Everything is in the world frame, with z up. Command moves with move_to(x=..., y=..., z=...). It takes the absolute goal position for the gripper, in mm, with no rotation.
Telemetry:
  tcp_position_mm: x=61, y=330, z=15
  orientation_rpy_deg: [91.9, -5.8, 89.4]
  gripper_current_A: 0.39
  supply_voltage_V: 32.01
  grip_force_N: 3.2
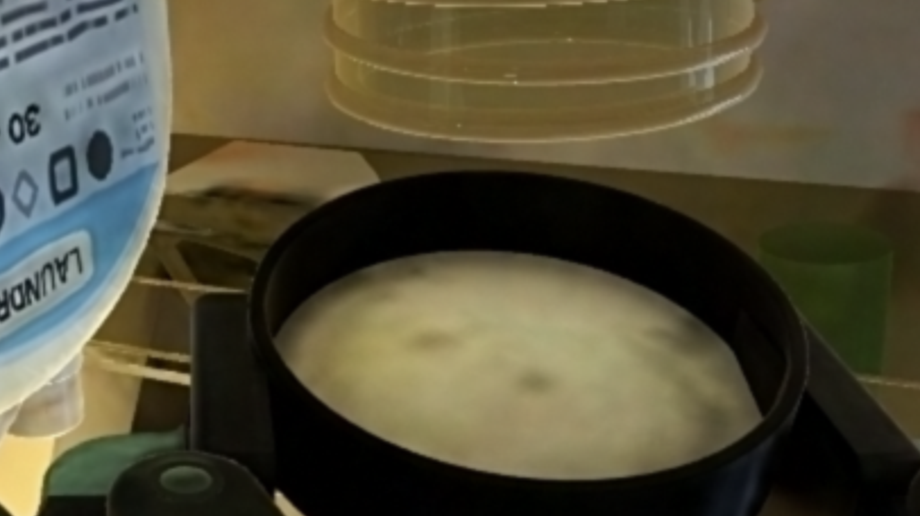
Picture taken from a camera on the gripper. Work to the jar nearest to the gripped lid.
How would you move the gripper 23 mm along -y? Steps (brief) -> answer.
Now at x=61, y=330, z=15
Move by x=0, y=-23, z=0
x: 61 + 0 = 61
y: 330 - 23 = 307
z: 15 + 0 = 15
Final answer: move_to(x=61, y=307, z=15)
